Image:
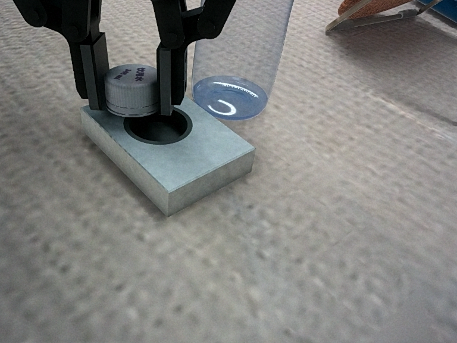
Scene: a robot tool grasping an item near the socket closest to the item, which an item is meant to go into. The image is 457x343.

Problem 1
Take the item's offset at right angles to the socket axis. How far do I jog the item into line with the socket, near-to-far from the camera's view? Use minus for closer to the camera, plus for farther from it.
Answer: -7.2 mm
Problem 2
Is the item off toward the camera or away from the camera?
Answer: away from the camera
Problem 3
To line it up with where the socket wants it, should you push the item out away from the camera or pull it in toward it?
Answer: Pull in
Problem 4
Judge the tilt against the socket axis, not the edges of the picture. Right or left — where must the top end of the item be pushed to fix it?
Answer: It must be pushed to the right.
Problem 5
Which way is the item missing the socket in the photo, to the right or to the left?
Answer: It's missing it to the left.
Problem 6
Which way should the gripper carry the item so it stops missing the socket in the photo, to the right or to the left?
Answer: It should carry it to the right.
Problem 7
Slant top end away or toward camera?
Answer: toward
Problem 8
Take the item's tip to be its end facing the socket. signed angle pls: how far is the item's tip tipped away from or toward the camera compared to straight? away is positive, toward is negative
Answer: -7°
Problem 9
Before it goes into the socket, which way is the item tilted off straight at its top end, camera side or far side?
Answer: Far side
